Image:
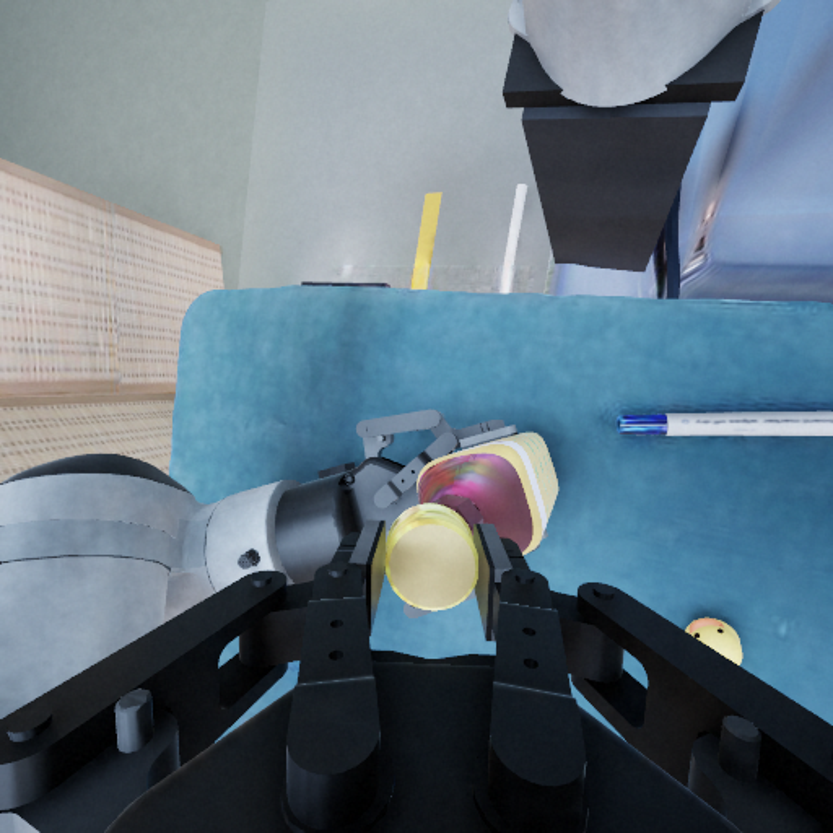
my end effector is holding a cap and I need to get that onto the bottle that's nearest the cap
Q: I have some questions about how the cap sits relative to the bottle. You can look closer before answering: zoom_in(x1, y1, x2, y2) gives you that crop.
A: zoom_in(330, 420, 500, 590)
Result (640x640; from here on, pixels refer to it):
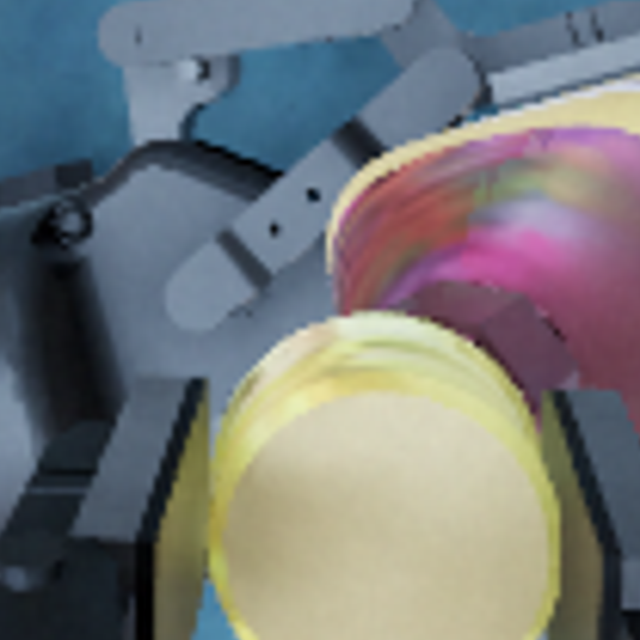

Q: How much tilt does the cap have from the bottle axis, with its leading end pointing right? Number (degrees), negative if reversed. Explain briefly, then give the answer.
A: Leading end at (376, 472)
20 mm back along its center line: (379, 538)
If it were straight, that would be at (300, 537)
The difference has a component of 74.8 px right
At about 10.51 px/mm, that's 74.8 / 10.51 = 7.1 mm
Its tail end leans asin(7.1 / 20) = 21° that way, so its leading end points left
Answer: -21

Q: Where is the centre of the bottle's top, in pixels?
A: (420, 429)

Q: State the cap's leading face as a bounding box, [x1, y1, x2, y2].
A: [213, 312, 541, 632]

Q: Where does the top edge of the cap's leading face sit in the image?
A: (377, 309)

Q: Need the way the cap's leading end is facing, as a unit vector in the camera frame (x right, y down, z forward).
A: [0.02, 0.01, 1.00]

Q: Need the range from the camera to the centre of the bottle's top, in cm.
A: 18.6 cm

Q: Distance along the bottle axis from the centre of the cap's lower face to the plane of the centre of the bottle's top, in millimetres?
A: 16.1 mm

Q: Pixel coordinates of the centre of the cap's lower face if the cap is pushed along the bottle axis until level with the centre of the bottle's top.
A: (427, 430)
